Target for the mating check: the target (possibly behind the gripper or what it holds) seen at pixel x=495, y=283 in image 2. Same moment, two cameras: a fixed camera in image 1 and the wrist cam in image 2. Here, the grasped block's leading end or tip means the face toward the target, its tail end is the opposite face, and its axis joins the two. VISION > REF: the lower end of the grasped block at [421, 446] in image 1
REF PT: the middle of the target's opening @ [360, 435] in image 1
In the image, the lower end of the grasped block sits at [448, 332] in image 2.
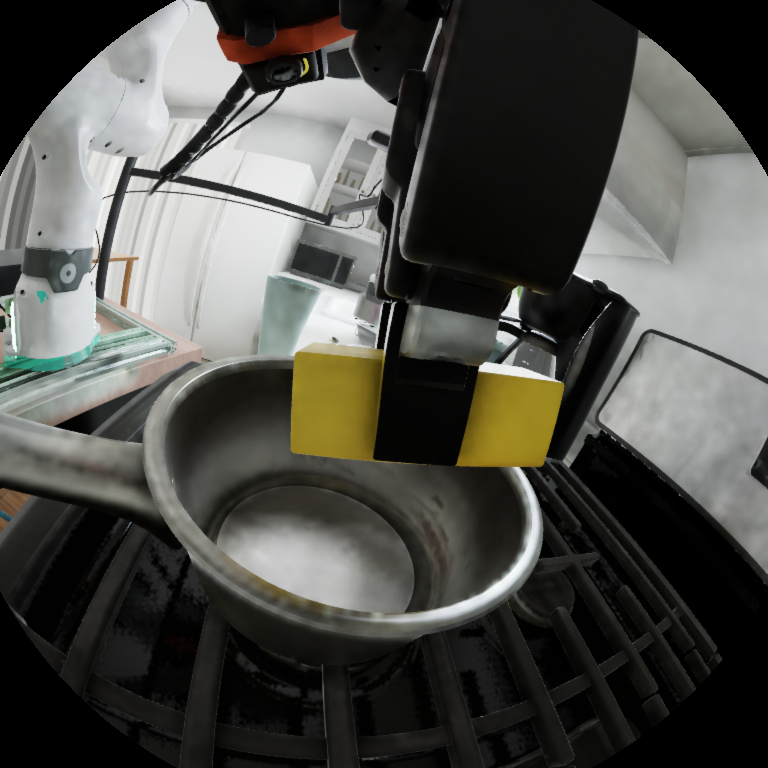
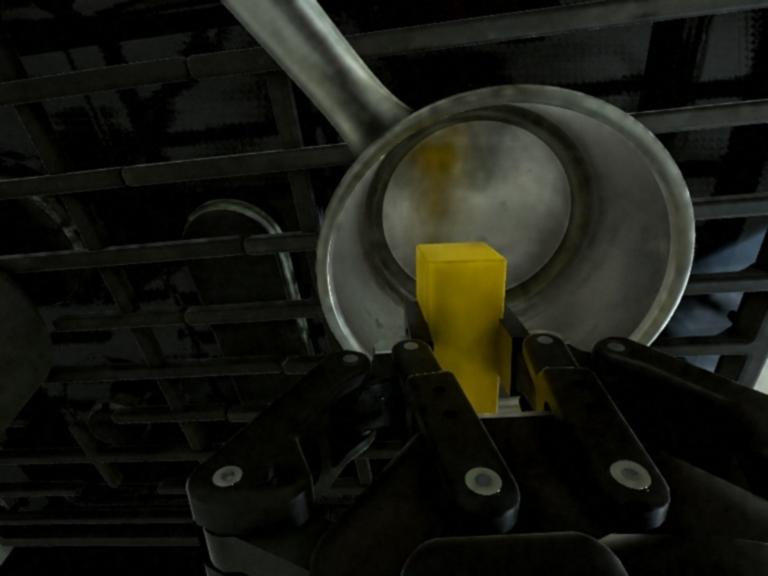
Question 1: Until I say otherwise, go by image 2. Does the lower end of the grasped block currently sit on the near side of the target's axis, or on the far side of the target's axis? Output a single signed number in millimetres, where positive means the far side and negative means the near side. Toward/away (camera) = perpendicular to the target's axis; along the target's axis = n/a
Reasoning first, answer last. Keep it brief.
Image 2: leading end at [448, 332], target at [495, 283]
Image 1: leading end at [421, 446], target at [360, 435]
Let g be the gap along the axis, d the offset away from image 2's camera, and s the offset to the right in image 2
s ≈ -23.1 mm
In image 2 it looks 14.2 mm out along the axis: 0.53 g + 0.84 d + 0.1 s = 14.2
In image 1 it looks 3.4 mm out along the axis: 0.88 g + 0.18 d + 0.44 s = 3.4
Solving: g = 13.1 mm, d = 11.4 mm
Final answer: 11.4

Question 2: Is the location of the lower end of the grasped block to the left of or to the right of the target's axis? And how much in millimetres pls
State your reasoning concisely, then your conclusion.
Leading end at [448, 332], target at [495, 283]
Gap along the axis ≈ 13.2 mm
Pushed straight in, it lands at [446, 314]
Its miss has a component of 54.1 px left
Scale that way ≈ 2.34 px/mm
Offset = 54.1 / 2.34 = 23.1 mm
Final answer: left, 23.1 mm

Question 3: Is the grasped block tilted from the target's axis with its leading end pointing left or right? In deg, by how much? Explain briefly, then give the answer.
Leading end at [448, 332]
20 mm back along its center line: [459, 354]
If it were straight, that would be at [451, 364]
The difference has a component of 9.4 px right
At about 2.66 px/mm, that's 9.4 / 2.66 = 3.5 mm
Its tail end leans asin(3.5 / 20) = 10° that way, so its leading end points left
Final answer: left, 10 degrees

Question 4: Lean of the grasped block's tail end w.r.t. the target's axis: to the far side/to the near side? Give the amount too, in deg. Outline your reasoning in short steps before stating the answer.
If it were straight, the grasped block would be seen about 37° from end-on
It's seen about 27° from end-on
Its tail end leans 37 - 27 = 10° to the near side, so its leading end points to the far side
Final answer: near side, 10 degrees
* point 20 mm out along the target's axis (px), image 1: [378, 389]
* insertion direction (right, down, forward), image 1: [-0.35, 0.89, 0.31]
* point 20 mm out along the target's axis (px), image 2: [503, 309]
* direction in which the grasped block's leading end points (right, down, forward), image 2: [-0.06, -0.31, 0.95]
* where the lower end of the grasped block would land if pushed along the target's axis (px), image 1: [405, 477]
